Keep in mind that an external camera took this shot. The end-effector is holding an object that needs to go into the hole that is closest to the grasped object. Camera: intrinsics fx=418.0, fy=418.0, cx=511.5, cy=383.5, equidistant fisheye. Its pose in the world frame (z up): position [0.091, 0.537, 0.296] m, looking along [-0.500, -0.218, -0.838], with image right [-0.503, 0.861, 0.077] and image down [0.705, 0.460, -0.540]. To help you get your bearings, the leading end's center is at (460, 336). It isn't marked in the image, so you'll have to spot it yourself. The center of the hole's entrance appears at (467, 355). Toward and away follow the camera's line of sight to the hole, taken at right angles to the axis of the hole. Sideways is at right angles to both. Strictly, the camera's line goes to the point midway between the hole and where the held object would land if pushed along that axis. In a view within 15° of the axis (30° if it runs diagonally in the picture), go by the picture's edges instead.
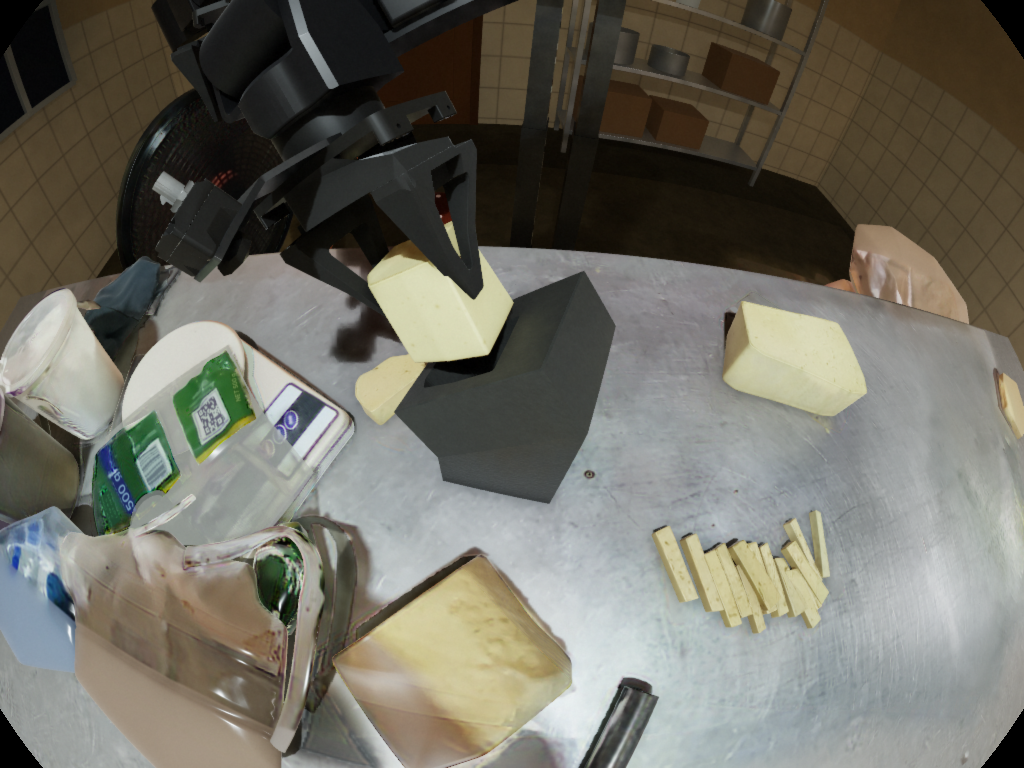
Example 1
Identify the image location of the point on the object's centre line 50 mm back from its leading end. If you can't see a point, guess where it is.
(417, 265)

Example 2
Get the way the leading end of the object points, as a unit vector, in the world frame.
[0.02, 0.57, -0.82]

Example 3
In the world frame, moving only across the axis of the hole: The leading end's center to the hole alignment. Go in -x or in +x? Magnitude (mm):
+x, 7.0 mm

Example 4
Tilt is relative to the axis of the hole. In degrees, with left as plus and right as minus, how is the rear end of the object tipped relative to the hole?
-6°

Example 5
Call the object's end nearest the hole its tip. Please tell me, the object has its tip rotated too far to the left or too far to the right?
Too far to the left.

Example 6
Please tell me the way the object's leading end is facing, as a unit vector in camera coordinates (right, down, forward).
[0.42, 0.72, 0.55]

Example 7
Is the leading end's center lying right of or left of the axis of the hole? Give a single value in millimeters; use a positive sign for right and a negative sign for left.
3.6

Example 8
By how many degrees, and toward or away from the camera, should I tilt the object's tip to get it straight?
7 degrees, toward the camera.

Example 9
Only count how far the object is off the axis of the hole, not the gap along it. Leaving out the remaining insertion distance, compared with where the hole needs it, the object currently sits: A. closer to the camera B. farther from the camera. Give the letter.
B

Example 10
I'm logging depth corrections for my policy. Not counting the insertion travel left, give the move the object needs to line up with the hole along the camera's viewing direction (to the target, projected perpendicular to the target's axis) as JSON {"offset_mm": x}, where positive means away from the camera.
{"offset_mm": -7.4}

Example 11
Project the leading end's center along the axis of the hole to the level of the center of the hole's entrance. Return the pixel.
(469, 348)

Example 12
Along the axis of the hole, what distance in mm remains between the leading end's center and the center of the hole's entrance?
9.5 mm
